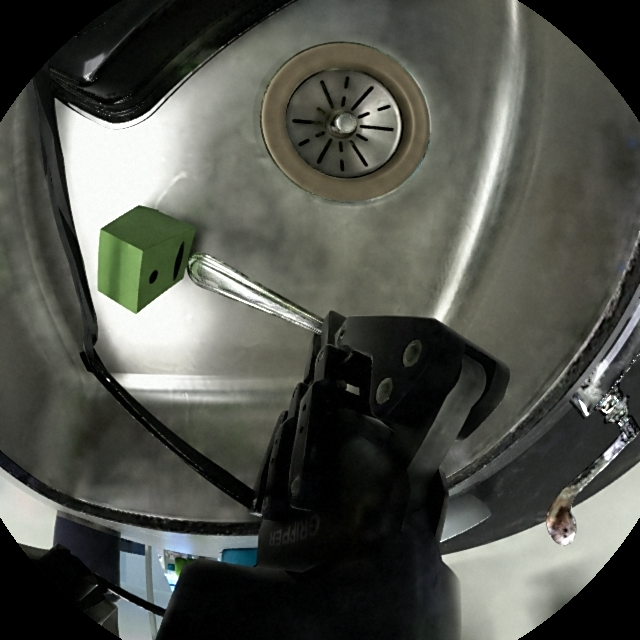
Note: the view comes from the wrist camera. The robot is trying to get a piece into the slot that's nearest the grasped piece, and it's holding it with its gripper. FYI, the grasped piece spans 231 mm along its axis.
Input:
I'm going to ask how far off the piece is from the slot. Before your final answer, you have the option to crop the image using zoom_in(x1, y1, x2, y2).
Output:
zoom_in(150, 180, 290, 320)
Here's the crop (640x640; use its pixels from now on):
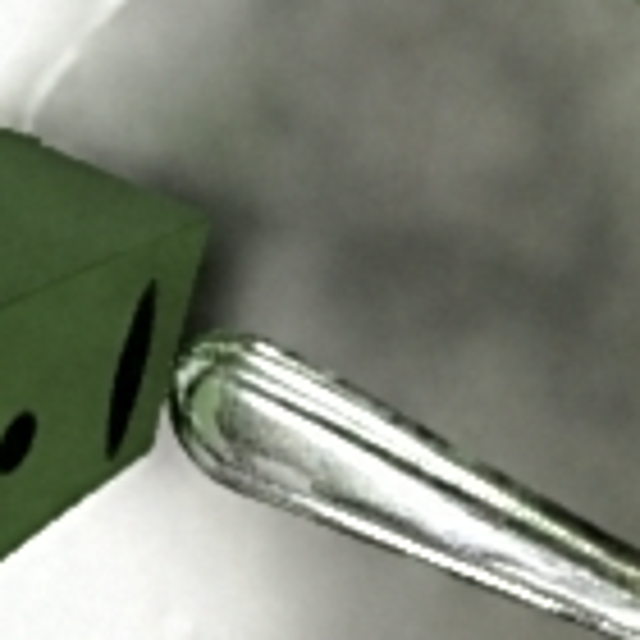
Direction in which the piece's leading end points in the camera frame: [-0.89, -0.43, -0.15]
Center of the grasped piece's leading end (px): (171, 376)
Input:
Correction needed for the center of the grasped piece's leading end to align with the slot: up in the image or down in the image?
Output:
Down
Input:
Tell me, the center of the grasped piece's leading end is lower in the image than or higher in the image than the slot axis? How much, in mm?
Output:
Higher, 2.0 mm
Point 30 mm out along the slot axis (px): (316, 464)
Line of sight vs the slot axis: 65.0°
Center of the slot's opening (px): (130, 373)
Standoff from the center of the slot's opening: 6.0 mm
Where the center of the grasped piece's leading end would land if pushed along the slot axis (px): (136, 359)
